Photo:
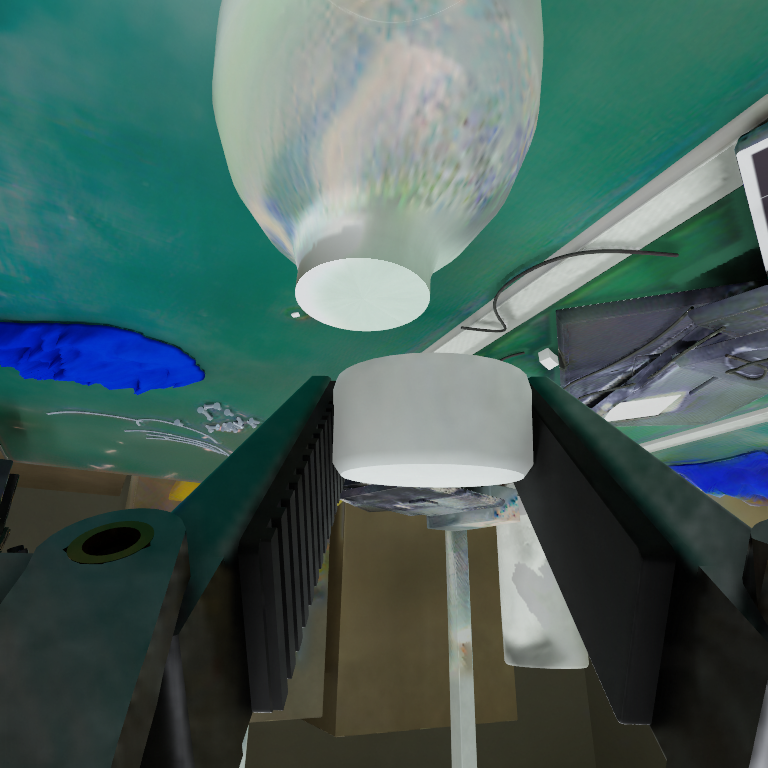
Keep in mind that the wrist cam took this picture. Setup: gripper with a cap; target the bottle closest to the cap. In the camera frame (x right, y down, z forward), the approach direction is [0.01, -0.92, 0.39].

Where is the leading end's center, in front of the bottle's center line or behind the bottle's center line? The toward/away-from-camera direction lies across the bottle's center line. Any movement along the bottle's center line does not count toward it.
in front

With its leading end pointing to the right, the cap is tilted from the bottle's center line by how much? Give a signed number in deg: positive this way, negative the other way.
0

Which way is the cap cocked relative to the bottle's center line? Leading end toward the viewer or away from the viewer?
toward

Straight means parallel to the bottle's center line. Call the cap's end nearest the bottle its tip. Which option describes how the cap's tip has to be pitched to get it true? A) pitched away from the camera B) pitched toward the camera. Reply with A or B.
A
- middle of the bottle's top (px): (362,298)
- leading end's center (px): (430,385)
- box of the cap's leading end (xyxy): [335, 351, 530, 409]
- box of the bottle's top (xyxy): [294, 257, 429, 331]
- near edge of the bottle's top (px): (359,257)
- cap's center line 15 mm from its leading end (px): (431,466)
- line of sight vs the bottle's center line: 58°
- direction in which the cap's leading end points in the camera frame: [0.02, -0.96, 0.29]
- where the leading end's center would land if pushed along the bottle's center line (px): (428,270)
